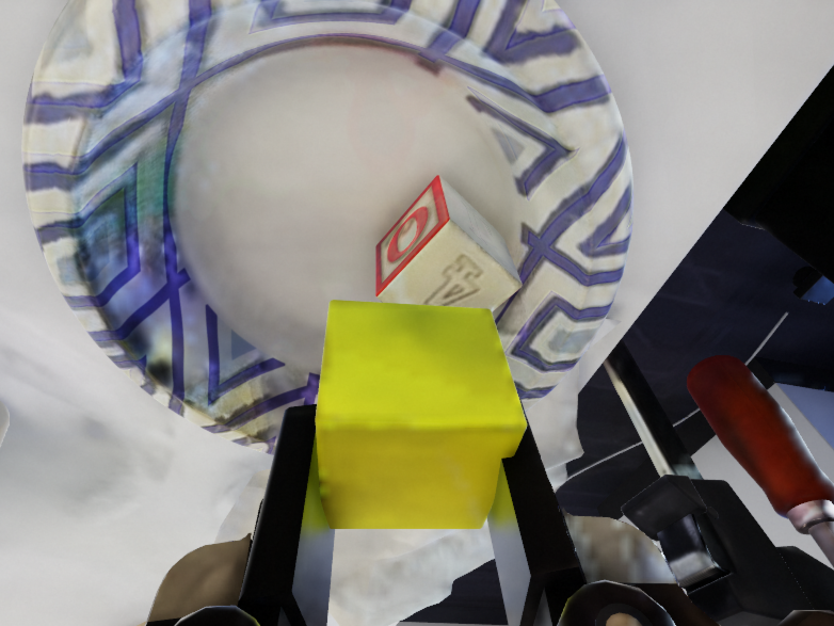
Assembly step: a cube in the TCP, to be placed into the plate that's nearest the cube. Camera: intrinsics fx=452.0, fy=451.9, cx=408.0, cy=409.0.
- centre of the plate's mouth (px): [349, 308]
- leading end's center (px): [404, 364]
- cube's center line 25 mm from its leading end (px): [411, 462]
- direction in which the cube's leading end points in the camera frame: [-0.06, -0.72, 0.69]
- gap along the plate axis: 36.0 mm
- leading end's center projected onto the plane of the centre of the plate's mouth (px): [398, 271]
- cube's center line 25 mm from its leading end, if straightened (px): [410, 464]
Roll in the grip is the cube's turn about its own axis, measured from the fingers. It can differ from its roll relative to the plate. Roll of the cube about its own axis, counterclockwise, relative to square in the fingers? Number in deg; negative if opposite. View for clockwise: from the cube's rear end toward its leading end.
-8
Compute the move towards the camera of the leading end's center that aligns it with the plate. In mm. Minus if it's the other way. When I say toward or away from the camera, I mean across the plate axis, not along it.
-11.9
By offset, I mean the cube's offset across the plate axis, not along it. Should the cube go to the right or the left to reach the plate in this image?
The left
